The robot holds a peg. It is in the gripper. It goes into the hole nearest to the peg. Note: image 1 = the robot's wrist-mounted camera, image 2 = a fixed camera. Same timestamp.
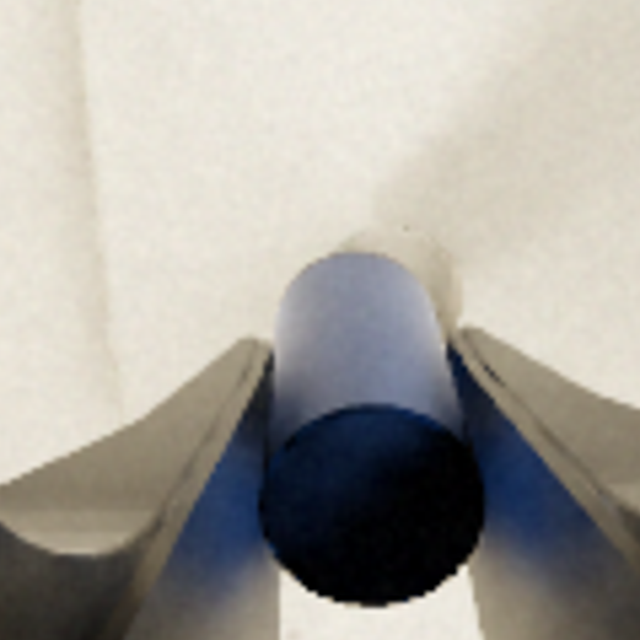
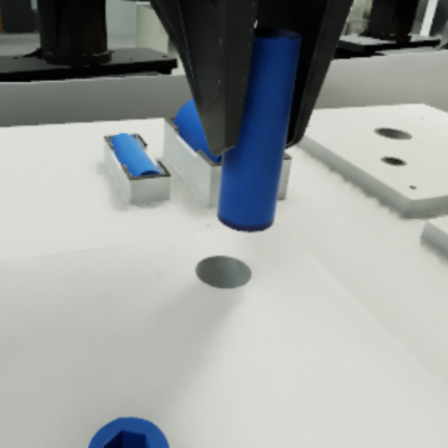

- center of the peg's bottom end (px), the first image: [355, 325]
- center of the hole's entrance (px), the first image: [388, 299]
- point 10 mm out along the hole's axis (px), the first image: [392, 322]
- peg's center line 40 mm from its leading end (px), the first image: [366, 461]
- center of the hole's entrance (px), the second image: [223, 271]
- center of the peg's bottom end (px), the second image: [245, 218]
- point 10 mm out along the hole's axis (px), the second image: [226, 242]
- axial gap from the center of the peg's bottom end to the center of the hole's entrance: 18.7 mm
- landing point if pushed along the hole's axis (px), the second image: [238, 273]
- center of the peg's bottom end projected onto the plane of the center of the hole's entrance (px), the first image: [351, 281]
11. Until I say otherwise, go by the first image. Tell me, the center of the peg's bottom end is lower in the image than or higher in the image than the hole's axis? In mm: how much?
higher, 2.1 mm
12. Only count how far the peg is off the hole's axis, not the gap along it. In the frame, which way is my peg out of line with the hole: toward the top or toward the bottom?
top
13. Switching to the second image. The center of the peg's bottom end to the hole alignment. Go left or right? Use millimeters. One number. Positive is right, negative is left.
-4.6
